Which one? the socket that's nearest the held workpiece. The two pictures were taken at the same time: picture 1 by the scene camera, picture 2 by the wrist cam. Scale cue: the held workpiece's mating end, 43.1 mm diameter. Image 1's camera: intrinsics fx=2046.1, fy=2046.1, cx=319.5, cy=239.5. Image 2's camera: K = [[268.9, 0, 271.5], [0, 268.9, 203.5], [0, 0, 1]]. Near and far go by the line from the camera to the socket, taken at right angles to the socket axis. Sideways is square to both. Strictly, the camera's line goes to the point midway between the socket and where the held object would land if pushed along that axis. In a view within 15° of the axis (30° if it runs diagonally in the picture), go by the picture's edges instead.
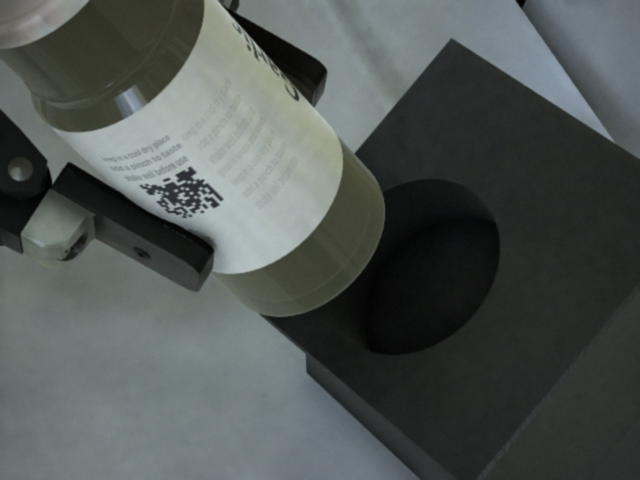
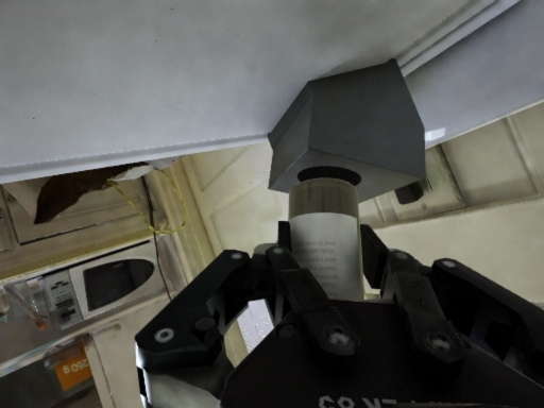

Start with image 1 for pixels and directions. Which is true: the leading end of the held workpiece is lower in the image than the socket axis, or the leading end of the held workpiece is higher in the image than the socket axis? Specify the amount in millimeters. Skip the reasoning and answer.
Lower, 12.2 mm
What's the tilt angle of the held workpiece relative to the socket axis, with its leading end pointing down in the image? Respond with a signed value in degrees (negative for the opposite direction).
2
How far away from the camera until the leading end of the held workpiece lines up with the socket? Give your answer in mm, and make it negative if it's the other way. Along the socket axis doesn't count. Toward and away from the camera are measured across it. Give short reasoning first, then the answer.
Image 1: leading end at (308, 240), socket at (410, 265)
Image 2: leading end at (322, 191), socket at (328, 179)
Let g be the gap along the axis, d the offset away from image 1's camera, and s the offset downward in image 1
s ≈ 12.2 mm
In image 1 it looks 21.2 mm out along the axis: 0.6 g + 0.8 d - 0.02 s = 21.2
In image 2 it looks 8.0 mm out along the axis: 0.93 g - 0.32 d - 0.18 s = 8.0
Solving: g = 16.0 mm, d = 14.8 mm
Final answer: -14.8
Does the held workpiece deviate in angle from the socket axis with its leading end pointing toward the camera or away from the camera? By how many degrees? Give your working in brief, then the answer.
Leading end at (308, 240)
50 mm back along its center line: (193, 123)
If it were straight, that would be at (199, 141)
The difference has a component of 18.8 px away from the camera
At about 3.35 px/mm, that's 18.8 / 3.35 = 5.6 mm
Its back end leans asin(5.6 / 50) = 6° that way, so its leading end points toward the camera
Final answer: Toward, 6 degrees
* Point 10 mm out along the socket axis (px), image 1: (392, 247)
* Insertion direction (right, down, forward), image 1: [0.46, 0.43, 0.78]
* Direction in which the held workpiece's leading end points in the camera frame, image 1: [0.50, 0.51, 0.70]
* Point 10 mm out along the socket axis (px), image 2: (327, 192)
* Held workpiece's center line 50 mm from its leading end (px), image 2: (323, 269)
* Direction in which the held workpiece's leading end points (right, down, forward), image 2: [0.05, -0.94, 0.35]
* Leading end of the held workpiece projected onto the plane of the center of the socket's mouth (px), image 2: (324, 168)
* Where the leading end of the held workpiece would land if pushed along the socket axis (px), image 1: (339, 269)
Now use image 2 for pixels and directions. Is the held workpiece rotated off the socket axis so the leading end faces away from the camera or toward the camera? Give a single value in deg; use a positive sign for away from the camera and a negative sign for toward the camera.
5
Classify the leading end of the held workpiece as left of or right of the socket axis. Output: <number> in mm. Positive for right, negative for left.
-3.4
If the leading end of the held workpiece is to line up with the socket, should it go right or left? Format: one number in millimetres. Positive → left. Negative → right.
-3.4
